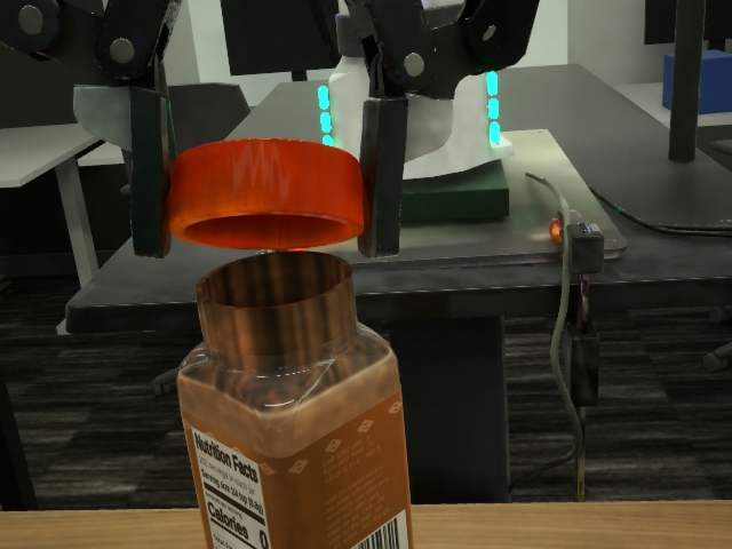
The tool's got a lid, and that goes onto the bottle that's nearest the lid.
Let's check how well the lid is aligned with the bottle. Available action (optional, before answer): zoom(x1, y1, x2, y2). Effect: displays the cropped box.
zoom(170, 80, 460, 370)
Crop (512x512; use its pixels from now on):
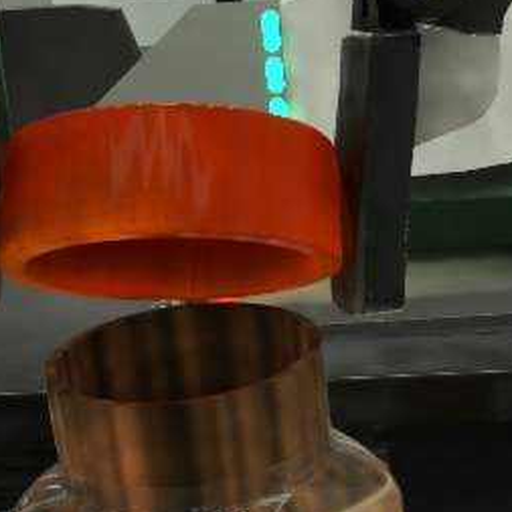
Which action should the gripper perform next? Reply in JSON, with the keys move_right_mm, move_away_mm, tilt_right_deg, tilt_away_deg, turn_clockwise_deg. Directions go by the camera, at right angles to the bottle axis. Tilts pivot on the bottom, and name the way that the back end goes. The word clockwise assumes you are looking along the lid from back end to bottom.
{"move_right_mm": 0.0, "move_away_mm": 0.0, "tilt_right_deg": -7, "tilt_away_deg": -29, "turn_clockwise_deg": 0}
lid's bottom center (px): (173, 270)
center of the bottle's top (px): (183, 349)
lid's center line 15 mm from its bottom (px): (171, 158)
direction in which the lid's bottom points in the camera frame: [0.03, 0.99, -0.15]
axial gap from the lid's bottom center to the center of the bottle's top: 11.2 mm
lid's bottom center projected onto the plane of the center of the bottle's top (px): (183, 350)
